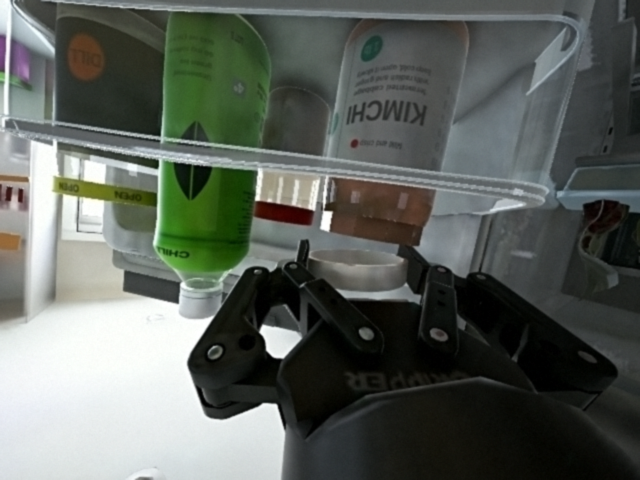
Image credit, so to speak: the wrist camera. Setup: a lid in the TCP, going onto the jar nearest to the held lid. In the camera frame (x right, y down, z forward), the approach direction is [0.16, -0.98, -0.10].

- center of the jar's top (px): (367, 236)
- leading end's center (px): (354, 255)
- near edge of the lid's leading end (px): (351, 265)
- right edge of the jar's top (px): (417, 245)
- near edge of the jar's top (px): (368, 239)
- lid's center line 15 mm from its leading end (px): (353, 275)
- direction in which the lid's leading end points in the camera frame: [0.03, -1.00, -0.09]
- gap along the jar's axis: 15.8 mm
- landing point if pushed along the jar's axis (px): (358, 234)
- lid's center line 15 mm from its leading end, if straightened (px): (351, 274)
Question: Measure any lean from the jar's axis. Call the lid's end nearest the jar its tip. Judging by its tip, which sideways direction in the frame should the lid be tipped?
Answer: Right
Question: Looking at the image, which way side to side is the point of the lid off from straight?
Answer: Left
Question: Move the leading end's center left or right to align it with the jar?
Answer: right
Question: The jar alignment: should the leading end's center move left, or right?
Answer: right
